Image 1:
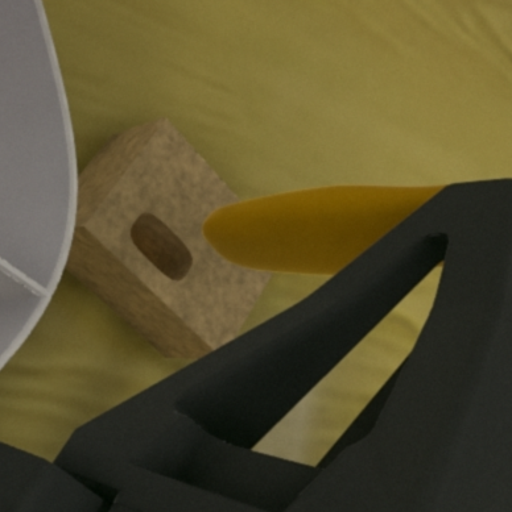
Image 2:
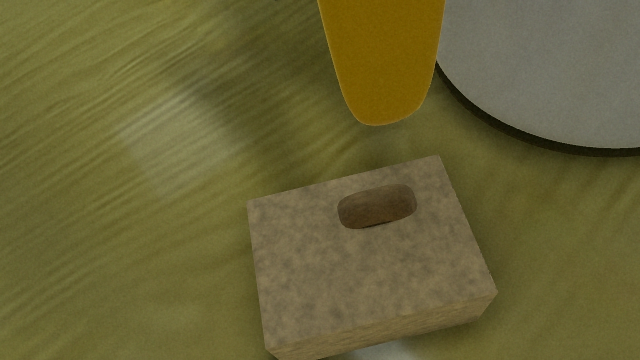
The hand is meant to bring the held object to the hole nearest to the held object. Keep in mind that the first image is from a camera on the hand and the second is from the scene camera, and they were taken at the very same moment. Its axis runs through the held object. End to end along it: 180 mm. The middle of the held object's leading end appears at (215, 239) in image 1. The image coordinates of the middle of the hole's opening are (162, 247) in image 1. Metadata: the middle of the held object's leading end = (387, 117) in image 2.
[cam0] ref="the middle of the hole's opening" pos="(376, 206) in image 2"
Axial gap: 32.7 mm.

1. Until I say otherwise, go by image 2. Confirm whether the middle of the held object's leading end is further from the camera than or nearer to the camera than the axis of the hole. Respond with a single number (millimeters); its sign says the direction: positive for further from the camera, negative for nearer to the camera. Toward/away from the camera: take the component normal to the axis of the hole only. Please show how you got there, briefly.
Image 2: leading end at (387, 117), hole at (376, 206)
Image 1: leading end at (215, 239), hole at (162, 247)
Let g be the gap along the axis, d the offset away from image 2's camera, and s the offset to the right in image 2
s ≈ 2.9 mm
In image 2 it looks 20.1 mm out along the axis: 0.46 g + 0.89 d - 0.02 s = 20.1
In image 1 it looks 13.2 mm out along the axis: 0.57 g - 0.74 d - 0.37 s = 13.2
Solving: g = 32.6 mm, d = 5.8 mm
So: +5.8

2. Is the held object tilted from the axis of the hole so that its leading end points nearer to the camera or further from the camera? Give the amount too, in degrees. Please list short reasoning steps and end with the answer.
Leading end at (387, 117)
20 mm back along its center line: (384, 47)
If it were straight, that would be at (388, 49)
The difference has a component of 2.7 px further from the camera
At about 3.76 px/mm, that's 2.7 / 3.76 = 0.7 mm
Its back end leans asin(0.7 / 20) = 2° that way, so its leading end points nearer to the camera
So: 2° nearer

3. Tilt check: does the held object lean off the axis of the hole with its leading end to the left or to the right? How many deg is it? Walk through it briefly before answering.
Leading end at (387, 117)
20 mm back along its center line: (384, 47)
If it were straight, that would be at (388, 49)
The difference has a component of 4.3 px to the left
At about 5.38 px/mm, that's 4.3 / 5.38 = 0.8 mm
Its back end leans asin(0.8 / 20) = 2° that way, so its leading end points to the right
So: 2° right

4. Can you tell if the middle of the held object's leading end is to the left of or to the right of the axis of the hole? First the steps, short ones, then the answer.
Leading end at (387, 117), hole at (376, 206)
Gap along the axis ≈ 32.7 mm
Pushed straight in, it lands at (386, 188)
Its miss has a component of 10.0 px to the right
Scale that way ≈ 3.52 px/mm
Offset = 10.0 / 3.52 = 2.8 mm
So: right

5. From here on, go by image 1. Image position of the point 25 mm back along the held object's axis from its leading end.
(282, 235)

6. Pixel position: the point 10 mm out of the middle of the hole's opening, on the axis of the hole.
(182, 244)

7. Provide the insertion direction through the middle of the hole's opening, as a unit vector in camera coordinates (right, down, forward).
[-0.67, 0.08, 0.73]

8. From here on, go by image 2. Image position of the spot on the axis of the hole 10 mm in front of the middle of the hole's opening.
(376, 188)

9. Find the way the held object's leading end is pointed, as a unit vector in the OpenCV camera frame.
[0.16, 0.54, 0.83]

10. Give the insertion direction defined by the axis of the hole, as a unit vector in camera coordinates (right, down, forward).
[0.12, 0.51, 0.85]

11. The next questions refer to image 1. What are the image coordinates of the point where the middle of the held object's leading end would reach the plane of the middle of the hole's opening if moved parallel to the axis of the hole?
(143, 249)

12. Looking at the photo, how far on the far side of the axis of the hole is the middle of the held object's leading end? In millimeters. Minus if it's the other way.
-6.5

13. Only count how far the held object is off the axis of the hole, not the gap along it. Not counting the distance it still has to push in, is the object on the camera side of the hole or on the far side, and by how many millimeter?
On the camera side, 6.5 mm.
